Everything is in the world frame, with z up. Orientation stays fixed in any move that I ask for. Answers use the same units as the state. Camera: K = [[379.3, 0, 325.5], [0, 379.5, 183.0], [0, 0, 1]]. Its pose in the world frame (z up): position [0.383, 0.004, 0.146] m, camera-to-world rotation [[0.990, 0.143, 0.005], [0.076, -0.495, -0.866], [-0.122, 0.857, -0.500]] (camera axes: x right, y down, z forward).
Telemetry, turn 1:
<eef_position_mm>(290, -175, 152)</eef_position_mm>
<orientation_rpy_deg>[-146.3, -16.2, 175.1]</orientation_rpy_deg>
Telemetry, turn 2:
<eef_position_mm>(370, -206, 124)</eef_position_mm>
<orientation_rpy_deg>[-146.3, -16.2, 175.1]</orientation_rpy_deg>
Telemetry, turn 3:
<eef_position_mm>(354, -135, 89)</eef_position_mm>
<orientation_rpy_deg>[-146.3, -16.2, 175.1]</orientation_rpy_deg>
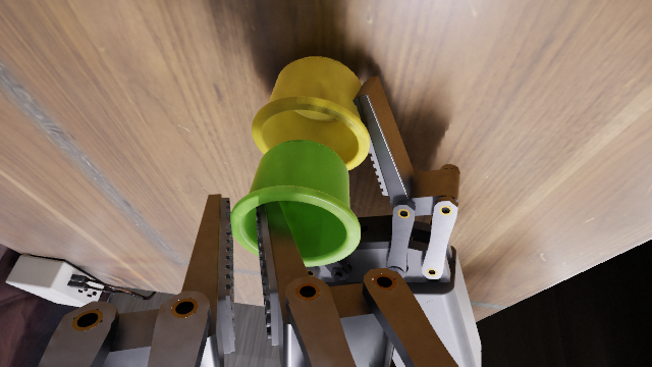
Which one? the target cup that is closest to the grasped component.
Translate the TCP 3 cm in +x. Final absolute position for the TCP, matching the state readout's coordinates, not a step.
(384, -135, 89)
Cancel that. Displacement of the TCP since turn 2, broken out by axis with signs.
(-16, 71, -35)
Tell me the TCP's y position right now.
-135 mm
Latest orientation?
[-146.3, -16.2, 175.1]
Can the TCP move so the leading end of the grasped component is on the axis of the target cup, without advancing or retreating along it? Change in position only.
(0, 0, 0)
